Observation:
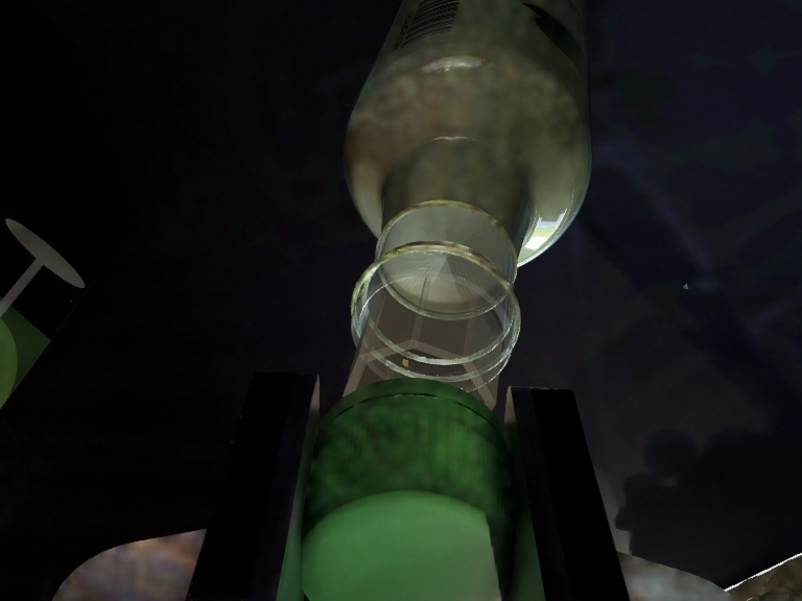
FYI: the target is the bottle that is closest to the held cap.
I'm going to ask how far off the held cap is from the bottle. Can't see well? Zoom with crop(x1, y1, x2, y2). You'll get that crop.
crop(170, 241, 530, 601)
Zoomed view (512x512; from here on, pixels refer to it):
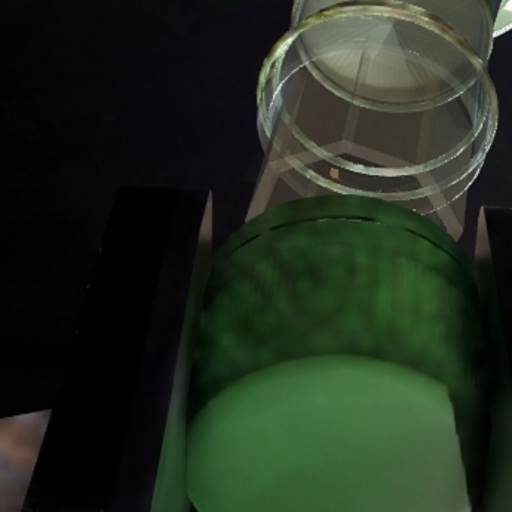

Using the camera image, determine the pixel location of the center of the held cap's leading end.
[342, 309]

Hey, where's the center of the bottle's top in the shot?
[352, 225]

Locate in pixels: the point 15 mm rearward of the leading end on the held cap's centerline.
[338, 434]

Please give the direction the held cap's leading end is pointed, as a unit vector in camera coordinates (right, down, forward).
[0.03, -0.49, 0.87]

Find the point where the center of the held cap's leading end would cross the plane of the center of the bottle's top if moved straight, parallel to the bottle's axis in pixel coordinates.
[357, 230]

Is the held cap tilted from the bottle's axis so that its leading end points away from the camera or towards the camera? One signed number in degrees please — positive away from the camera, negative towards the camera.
8.3

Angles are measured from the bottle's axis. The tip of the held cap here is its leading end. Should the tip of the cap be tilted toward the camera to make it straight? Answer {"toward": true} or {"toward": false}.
{"toward": true}

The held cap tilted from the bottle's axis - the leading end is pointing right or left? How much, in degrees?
left, 6.0°

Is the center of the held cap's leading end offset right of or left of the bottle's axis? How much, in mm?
right, 0.5 mm
